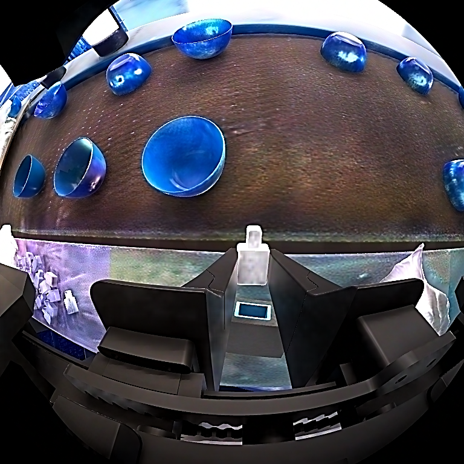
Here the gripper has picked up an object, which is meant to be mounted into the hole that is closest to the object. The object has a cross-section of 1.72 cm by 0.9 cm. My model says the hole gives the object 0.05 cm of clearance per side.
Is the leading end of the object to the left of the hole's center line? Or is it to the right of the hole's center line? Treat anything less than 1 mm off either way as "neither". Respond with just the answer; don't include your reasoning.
Left
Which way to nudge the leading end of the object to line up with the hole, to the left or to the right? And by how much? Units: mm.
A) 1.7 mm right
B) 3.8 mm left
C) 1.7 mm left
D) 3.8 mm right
D
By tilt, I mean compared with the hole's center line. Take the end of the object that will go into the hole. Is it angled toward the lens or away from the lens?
Toward the lens
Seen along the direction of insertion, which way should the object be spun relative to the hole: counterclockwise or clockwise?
It should be spun clockwise.
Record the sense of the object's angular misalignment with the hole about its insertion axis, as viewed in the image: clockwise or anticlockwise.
anticlockwise
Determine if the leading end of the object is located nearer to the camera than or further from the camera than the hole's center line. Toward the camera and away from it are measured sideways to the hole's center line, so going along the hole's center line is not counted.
Further
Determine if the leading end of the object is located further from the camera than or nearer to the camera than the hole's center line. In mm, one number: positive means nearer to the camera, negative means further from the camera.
-3.0
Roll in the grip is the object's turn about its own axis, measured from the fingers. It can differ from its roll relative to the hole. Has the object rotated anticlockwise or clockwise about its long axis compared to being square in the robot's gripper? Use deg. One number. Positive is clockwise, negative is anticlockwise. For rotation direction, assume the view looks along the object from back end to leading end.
1
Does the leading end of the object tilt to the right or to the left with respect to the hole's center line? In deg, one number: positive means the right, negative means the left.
3
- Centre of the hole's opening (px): (253, 310)
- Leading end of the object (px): (250, 281)
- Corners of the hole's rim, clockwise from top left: (239, 303), (267, 306), (267, 318), (237, 315)
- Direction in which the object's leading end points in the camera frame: [-0.02, 0.95, 0.30]
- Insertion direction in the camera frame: [-0.03, 0.88, 0.48]
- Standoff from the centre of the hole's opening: 22.2 mm
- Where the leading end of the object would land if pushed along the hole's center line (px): (247, 306)
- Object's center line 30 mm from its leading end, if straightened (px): (256, 235)
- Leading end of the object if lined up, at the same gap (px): (257, 285)
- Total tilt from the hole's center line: 11°
